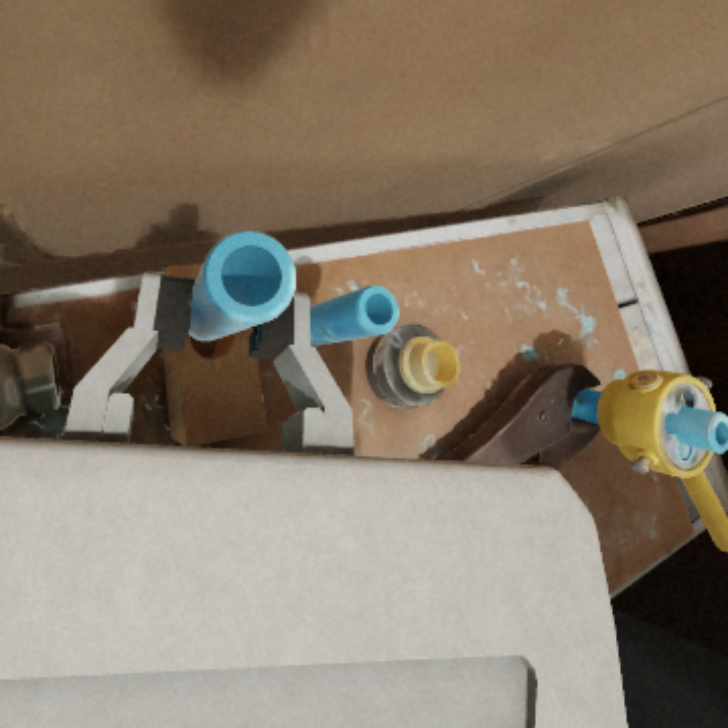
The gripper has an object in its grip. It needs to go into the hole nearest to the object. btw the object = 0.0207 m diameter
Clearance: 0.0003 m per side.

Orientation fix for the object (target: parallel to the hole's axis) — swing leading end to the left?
Yes

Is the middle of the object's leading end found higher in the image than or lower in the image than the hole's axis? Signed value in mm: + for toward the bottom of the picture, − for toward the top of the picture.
-5.6

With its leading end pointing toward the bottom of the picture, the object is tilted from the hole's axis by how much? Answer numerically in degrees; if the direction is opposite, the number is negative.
-3

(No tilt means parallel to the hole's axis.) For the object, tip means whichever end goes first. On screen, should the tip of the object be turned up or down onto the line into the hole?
down
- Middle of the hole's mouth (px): (212, 335)
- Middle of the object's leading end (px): (206, 316)
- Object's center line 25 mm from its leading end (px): (213, 310)
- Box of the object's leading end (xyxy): [181, 291, 231, 341]
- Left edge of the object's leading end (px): (181, 315)
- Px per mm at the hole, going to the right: 2.1

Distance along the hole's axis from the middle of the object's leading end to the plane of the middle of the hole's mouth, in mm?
Hard to tell at this size: roughly 16 to 39 mm. A closer look would settle it.
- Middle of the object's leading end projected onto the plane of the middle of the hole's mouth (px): (194, 323)
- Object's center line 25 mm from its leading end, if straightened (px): (222, 307)
